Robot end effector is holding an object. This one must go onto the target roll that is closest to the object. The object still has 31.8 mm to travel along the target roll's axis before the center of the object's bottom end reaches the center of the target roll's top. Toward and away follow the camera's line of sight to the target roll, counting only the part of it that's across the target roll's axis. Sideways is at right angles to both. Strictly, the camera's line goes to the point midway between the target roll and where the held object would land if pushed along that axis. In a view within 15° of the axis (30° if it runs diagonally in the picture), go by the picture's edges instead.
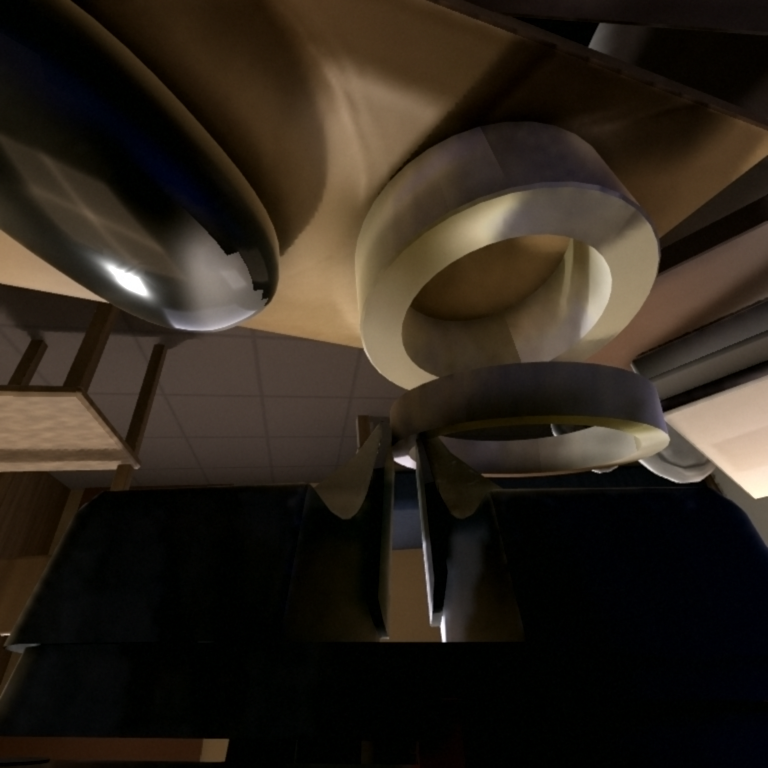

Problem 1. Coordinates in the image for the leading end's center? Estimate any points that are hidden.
(511,415)

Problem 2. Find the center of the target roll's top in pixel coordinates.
(502,323)

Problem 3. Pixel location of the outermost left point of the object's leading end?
(398,426)

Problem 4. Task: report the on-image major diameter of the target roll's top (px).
316 px

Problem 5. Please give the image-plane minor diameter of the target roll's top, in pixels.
192 px

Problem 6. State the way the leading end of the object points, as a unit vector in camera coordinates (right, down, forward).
[0.03, -0.92, 0.39]

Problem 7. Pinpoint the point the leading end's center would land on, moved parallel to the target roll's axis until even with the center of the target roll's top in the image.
(490,348)

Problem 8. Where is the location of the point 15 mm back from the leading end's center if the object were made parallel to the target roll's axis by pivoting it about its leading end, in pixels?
(523,452)

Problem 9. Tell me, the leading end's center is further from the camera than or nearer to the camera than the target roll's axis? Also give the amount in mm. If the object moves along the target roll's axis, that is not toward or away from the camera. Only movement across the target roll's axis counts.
Further, 12.8 mm

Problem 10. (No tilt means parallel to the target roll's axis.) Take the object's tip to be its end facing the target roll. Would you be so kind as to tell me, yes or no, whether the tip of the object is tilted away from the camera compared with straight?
No

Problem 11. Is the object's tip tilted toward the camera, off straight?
Yes.

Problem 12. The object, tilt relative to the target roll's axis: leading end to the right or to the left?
Right

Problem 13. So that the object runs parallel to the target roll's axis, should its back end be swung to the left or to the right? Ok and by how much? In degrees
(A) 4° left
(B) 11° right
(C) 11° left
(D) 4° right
B
